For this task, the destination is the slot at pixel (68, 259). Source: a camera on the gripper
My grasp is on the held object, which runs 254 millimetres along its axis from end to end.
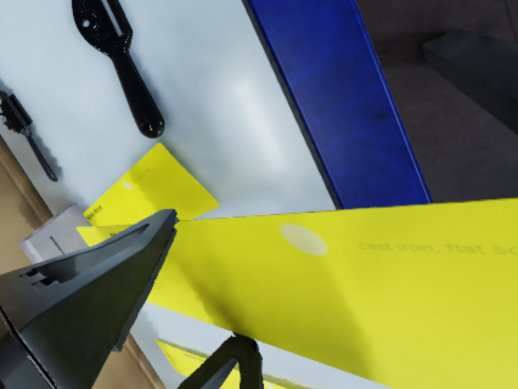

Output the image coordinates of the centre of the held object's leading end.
(98, 259)

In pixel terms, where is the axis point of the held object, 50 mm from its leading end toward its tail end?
(127, 265)

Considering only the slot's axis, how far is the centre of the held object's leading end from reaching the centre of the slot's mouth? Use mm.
Unclear from this far: roughly 108 to 145 mm. A closer look would help.

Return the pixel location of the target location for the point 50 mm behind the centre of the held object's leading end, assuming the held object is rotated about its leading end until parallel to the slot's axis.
(130, 256)

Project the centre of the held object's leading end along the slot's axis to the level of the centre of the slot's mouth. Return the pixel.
(53, 265)

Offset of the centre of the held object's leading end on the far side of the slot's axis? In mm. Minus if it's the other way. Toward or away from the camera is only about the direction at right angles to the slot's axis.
-19.1

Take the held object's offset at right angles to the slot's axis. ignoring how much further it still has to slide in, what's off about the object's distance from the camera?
it's too close

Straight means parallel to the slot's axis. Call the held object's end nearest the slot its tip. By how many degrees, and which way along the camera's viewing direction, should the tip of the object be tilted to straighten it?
4° toward the camera

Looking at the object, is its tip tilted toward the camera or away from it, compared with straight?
away

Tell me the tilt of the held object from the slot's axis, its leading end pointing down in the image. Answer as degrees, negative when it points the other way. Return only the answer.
-7

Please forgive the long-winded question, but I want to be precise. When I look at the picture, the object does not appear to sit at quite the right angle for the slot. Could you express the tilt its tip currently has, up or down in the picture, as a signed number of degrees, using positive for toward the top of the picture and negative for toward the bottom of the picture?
+7°
